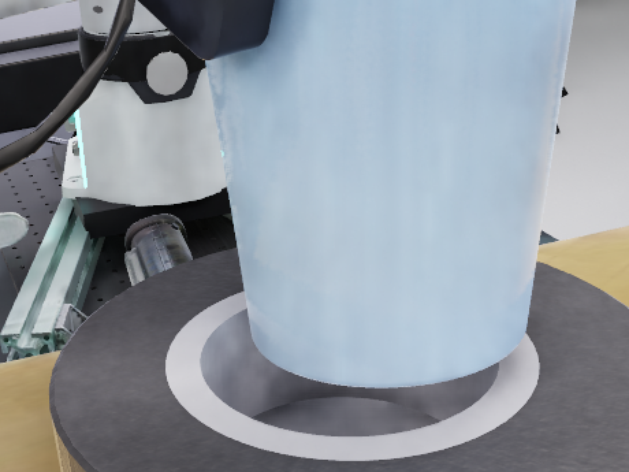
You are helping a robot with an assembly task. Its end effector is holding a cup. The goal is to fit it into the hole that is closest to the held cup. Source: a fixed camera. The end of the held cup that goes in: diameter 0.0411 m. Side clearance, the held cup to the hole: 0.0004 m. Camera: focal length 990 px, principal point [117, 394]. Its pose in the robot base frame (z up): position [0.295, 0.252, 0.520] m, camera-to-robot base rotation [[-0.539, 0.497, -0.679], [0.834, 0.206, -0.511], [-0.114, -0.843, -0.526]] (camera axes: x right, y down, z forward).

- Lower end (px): [384, 329]
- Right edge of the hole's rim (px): [499, 354]
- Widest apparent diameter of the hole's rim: 299 px
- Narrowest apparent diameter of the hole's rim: 148 px
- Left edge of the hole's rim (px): [200, 352]
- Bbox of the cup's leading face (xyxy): [251, 280, 525, 391]
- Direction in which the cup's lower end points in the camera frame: [0.13, 0.88, 0.46]
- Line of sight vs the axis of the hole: 60°
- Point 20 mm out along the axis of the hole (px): [345, 223]
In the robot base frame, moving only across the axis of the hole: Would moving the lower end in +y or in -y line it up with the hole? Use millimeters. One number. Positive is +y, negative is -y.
-3.8
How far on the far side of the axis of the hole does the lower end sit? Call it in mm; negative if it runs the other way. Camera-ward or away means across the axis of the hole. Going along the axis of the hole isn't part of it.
3.7
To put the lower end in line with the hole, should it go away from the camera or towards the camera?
Towards
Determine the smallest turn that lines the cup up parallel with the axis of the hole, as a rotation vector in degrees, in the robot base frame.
[-3, 3, 0]
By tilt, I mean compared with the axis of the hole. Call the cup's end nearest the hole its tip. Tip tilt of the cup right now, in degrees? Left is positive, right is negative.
-2°
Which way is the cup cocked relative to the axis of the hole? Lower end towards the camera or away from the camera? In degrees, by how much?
4° towards
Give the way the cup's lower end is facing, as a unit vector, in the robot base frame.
[0.06, 0.06, -1.00]
